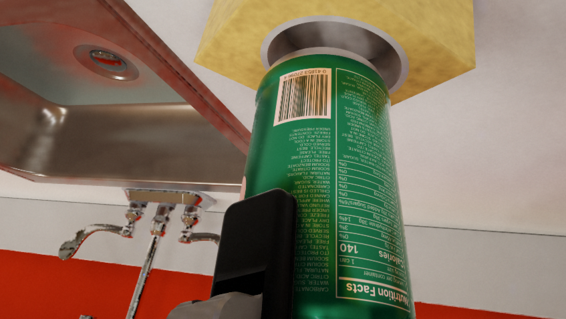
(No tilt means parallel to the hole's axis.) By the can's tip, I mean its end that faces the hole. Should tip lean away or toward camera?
toward
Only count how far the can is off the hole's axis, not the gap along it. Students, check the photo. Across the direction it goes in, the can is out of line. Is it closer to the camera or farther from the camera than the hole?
Farther
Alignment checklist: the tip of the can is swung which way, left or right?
left
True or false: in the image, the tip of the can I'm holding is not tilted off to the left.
False
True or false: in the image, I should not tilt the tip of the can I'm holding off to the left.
True
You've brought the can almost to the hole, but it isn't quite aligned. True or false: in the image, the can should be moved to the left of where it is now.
False
